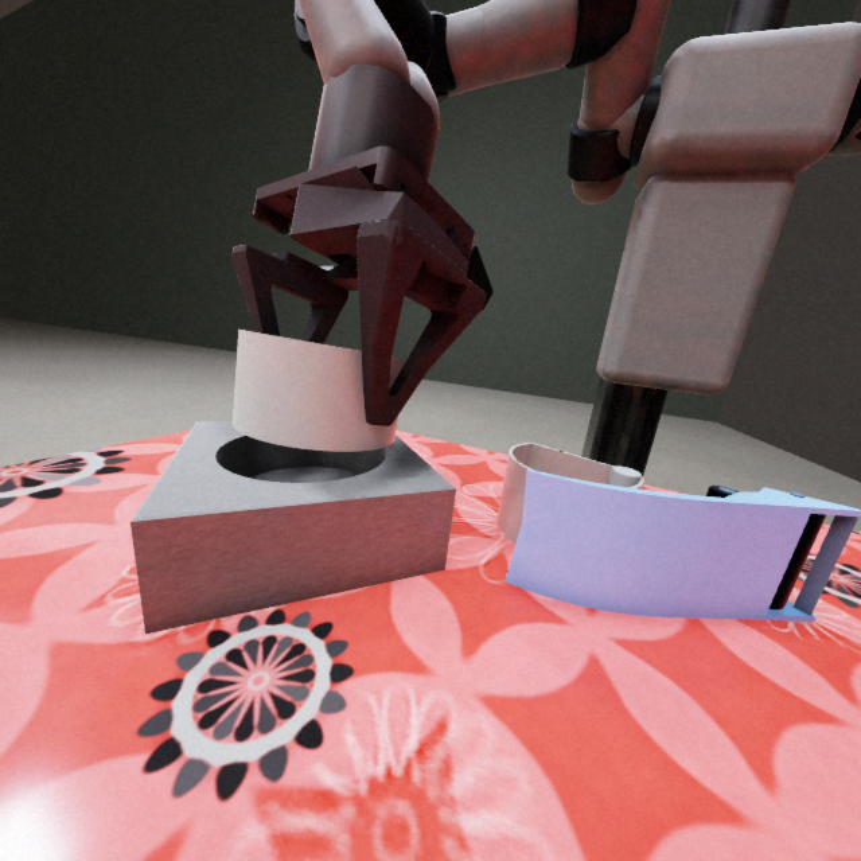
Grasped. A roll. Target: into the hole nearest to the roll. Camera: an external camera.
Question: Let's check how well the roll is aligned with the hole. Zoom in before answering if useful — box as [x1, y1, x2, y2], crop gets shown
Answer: [190, 280, 540, 630]
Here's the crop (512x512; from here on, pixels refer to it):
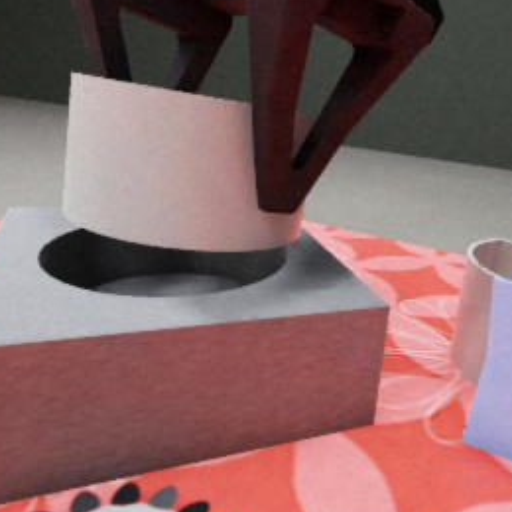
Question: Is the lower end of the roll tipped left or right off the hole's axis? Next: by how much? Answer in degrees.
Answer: left, 5 deg
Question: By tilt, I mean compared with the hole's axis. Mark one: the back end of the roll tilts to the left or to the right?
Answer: right
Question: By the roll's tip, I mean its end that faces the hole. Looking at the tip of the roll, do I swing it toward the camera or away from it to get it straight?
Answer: Away
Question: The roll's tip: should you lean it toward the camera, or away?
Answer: away
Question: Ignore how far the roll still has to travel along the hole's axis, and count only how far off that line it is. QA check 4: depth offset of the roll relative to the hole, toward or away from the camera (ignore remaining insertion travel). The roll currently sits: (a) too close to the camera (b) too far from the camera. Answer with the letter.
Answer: b
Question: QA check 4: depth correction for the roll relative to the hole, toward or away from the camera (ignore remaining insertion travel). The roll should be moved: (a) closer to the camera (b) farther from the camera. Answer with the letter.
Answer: a
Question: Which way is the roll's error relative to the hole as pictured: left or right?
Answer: Right
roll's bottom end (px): [189, 218]
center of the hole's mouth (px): [172, 249]
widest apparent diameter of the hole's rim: 249 px
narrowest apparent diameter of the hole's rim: 80 px
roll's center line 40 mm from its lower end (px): [202, 110]
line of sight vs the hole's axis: 71 deg
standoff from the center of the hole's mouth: 11 mm
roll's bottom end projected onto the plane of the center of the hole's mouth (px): [189, 245]
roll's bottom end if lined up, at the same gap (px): [172, 220]
